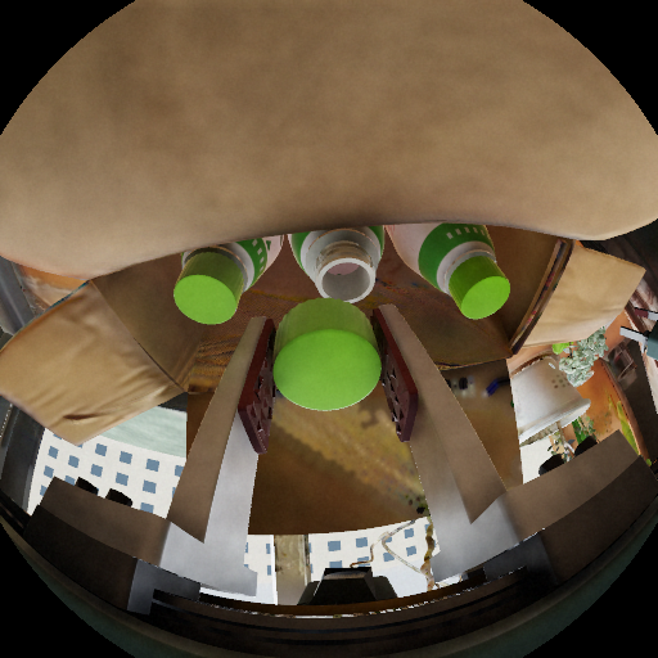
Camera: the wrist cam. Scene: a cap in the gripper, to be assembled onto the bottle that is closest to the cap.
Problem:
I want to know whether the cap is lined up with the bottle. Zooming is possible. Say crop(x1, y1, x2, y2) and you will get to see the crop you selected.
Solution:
crop(200, 130, 460, 390)
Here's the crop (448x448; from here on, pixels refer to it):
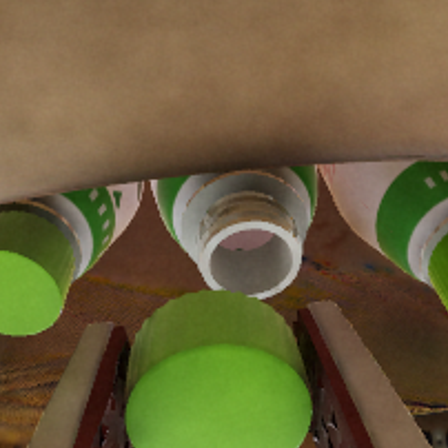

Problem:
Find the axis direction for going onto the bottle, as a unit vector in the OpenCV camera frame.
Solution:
[-0.07, -0.75, 0.66]

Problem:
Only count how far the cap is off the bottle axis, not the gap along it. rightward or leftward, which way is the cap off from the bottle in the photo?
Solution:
leftward

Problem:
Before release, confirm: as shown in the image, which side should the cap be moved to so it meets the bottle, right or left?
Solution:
Right

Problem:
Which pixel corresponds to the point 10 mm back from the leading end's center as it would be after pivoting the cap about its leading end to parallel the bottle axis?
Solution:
(217, 410)

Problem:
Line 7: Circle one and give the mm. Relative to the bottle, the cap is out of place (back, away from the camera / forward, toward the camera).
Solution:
Forward, toward the camera, 4.2 mm

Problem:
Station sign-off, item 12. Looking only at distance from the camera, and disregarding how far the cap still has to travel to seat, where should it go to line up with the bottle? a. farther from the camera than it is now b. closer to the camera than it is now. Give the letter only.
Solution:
a

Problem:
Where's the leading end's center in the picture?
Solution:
(214, 365)

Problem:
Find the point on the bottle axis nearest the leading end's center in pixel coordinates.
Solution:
(270, 372)

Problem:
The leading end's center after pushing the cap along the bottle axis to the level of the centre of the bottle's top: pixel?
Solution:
(206, 255)

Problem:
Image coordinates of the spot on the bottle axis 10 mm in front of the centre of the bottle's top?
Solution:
(256, 290)

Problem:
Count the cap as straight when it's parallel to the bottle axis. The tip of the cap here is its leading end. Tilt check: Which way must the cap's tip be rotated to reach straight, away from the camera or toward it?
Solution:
The tip must be rotated 16° toward the camera.

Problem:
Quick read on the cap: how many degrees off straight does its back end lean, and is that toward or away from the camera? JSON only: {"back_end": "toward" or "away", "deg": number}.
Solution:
{"back_end": "toward", "deg": 16}

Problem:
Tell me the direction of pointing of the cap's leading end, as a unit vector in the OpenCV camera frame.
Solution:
[-0.06, -0.53, 0.84]

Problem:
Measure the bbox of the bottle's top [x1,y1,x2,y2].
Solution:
[200, 221, 300, 300]

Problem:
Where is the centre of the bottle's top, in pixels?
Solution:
(251, 263)

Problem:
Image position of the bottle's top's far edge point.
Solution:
(254, 300)
